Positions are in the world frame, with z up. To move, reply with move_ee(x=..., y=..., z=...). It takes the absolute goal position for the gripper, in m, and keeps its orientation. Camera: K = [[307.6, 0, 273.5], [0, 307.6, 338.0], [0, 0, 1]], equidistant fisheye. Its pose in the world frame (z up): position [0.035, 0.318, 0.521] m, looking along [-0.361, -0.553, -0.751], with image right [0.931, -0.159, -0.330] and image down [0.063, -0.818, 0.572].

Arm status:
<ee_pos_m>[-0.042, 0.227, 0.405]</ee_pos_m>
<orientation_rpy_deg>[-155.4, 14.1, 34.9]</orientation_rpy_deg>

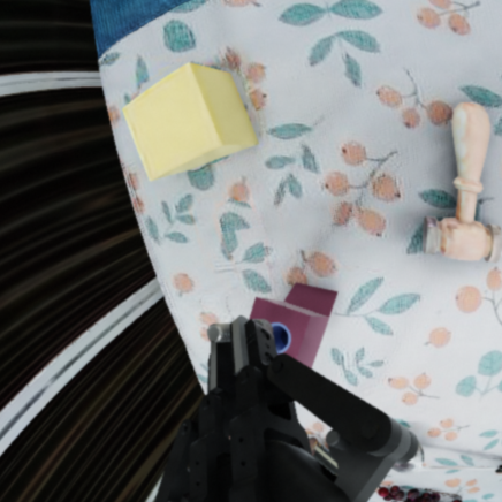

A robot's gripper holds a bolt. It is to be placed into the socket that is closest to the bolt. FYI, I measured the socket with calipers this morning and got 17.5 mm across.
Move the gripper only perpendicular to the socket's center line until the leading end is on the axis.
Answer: move_ee(x=-0.039, y=0.223, z=0.408)
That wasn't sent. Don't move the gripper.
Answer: move_ee(x=-0.042, y=0.227, z=0.405)
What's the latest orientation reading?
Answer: [-155.4, 14.1, 34.9]
